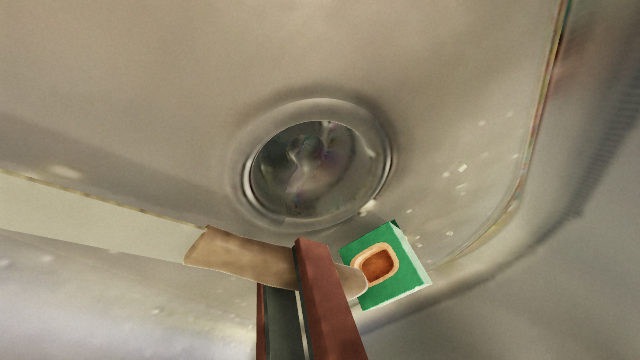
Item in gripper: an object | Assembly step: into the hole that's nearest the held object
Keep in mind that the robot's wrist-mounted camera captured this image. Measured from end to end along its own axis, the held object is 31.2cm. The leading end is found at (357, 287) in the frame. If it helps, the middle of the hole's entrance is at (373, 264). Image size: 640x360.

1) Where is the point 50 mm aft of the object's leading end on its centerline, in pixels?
(300, 272)
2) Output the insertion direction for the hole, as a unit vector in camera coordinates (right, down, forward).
[0.52, 0.35, 0.78]
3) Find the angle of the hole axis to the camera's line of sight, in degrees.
19°
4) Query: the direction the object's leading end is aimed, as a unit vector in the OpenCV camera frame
[0.72, 0.42, 0.55]
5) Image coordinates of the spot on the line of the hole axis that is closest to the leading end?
(369, 264)
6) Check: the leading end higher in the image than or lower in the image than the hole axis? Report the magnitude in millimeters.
lower, 14.7 mm
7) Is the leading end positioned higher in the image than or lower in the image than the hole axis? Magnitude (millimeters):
lower, 14.7 mm
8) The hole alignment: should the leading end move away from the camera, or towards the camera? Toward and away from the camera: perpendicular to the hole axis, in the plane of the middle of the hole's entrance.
towards
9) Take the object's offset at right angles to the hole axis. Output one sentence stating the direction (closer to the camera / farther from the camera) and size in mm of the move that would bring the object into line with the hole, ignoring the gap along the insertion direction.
Move it 8.4 mm closer to the camera.
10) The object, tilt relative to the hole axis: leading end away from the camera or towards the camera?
towards
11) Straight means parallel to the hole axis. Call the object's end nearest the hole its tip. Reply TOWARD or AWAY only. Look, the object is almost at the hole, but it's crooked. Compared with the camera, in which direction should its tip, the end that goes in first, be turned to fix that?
AWAY
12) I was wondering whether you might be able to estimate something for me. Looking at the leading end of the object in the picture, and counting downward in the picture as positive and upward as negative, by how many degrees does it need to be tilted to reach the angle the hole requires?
-8°
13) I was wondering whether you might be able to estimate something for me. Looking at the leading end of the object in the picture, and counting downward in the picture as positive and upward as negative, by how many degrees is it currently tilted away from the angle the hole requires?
+8°
